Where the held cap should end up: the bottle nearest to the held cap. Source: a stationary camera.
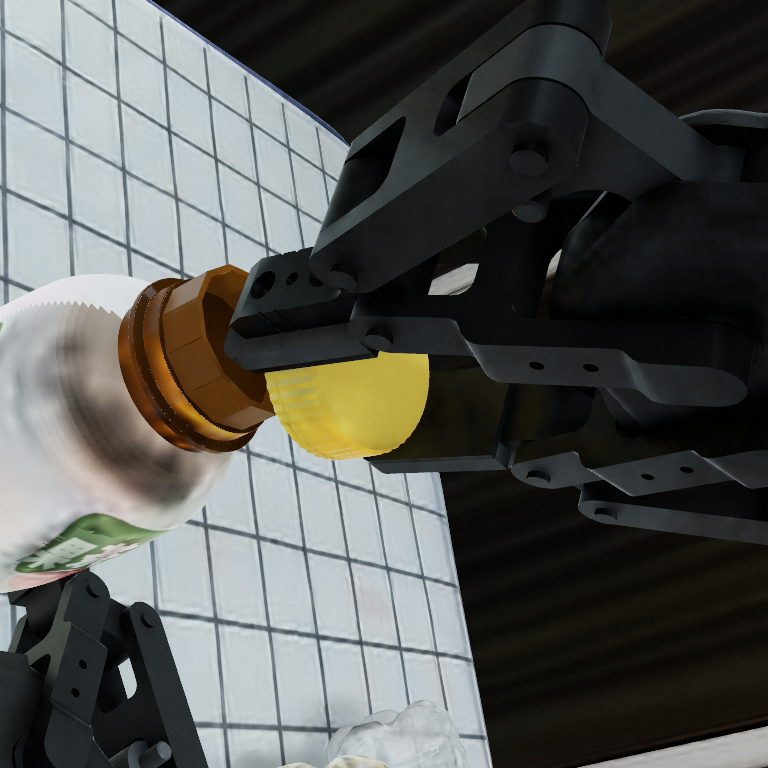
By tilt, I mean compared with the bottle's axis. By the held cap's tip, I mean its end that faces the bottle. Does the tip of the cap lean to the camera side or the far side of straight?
It leans to the far side, by 13°.
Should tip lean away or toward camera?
toward
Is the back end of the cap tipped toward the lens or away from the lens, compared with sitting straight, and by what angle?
Toward the lens, 13°
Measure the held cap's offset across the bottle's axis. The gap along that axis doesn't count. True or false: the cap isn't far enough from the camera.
False
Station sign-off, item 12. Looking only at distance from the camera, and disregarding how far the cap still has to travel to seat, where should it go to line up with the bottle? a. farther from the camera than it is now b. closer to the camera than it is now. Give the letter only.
b
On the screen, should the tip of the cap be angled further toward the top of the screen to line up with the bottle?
No
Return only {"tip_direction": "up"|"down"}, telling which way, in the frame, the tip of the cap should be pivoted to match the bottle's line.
{"tip_direction": "down"}
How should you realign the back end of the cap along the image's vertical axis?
Tilt it up
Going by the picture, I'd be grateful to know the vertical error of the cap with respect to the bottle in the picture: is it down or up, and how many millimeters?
Down, 13.0 mm
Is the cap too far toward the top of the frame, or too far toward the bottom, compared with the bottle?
Too far toward the bottom
